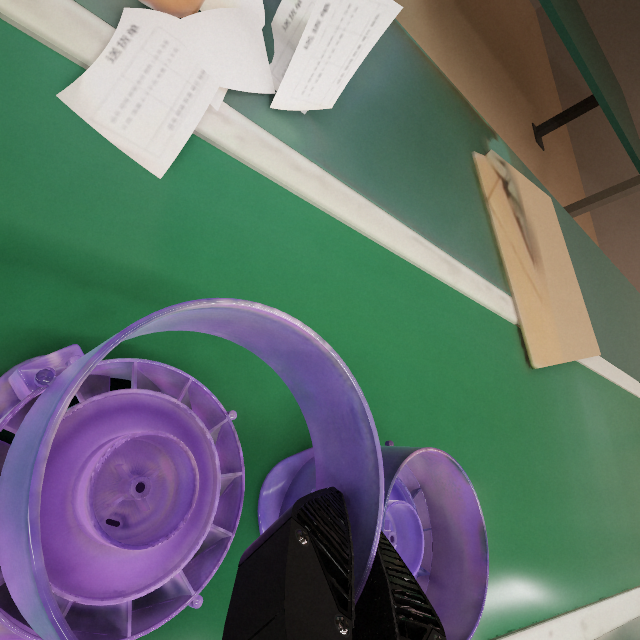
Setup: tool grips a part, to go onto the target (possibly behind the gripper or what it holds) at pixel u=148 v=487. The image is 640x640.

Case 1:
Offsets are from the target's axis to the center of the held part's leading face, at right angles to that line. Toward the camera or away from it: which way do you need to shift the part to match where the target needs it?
Toward
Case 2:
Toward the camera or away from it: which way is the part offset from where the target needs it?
Away
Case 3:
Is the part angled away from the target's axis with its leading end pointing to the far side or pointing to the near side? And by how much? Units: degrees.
5° to the far side
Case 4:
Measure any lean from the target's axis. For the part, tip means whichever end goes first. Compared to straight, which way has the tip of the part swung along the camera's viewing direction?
Away from the camera
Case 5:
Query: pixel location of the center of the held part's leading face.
(192, 477)
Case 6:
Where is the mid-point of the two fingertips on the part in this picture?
(342, 504)
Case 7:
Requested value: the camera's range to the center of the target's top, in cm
22.1 cm
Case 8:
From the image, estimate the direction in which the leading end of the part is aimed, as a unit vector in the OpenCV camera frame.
[-0.60, 0.30, 0.74]
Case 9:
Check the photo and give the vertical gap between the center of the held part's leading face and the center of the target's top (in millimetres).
34.9
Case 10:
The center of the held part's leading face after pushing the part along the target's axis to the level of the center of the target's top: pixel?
(156, 478)
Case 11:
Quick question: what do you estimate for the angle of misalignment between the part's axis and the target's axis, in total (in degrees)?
5
